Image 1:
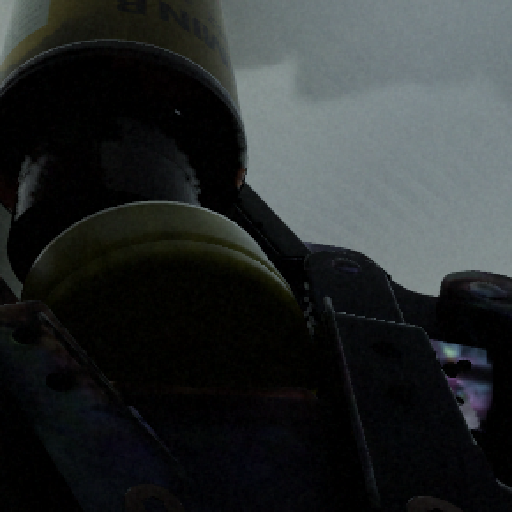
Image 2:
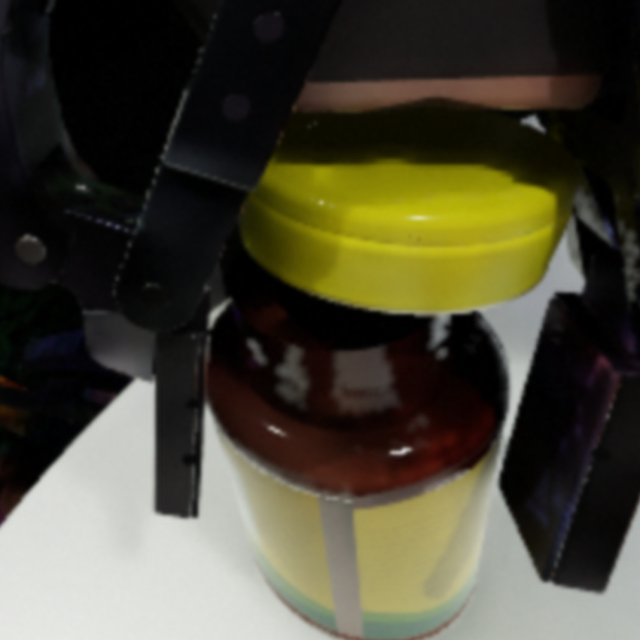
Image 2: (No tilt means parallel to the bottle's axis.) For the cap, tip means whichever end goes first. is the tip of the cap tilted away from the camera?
no

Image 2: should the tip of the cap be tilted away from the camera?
yes

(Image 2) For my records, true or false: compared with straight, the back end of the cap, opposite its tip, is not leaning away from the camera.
False

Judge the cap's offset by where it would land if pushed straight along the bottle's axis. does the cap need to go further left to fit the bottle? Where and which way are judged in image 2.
yes

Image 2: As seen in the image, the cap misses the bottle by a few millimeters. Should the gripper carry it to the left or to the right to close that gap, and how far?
To the left, 7 mm

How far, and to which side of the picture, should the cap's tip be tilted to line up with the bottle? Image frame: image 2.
10° to the right

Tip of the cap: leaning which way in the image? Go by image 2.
Left
